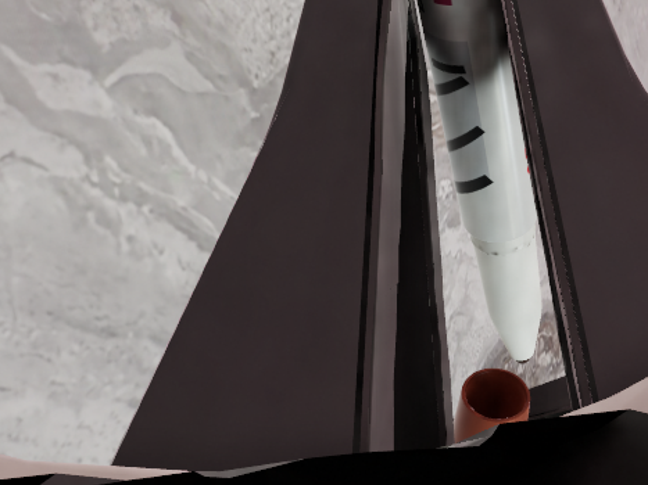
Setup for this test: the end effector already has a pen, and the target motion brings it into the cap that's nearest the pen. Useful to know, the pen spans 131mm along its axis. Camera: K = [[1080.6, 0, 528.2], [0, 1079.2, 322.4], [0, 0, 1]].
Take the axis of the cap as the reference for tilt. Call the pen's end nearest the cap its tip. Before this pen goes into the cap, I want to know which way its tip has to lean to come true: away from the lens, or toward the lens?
Toward the lens

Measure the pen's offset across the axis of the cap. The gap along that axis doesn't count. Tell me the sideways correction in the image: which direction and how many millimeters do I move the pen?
Left, 3.1 mm

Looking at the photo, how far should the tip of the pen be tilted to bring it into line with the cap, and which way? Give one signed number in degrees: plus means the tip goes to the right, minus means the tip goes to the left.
-13°

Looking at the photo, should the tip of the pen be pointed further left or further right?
It should be pointed further left.

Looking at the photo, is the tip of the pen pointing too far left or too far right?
It's pointing too far right.

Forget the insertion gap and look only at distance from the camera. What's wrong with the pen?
Too far from the camera.

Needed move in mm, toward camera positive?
3.4 mm
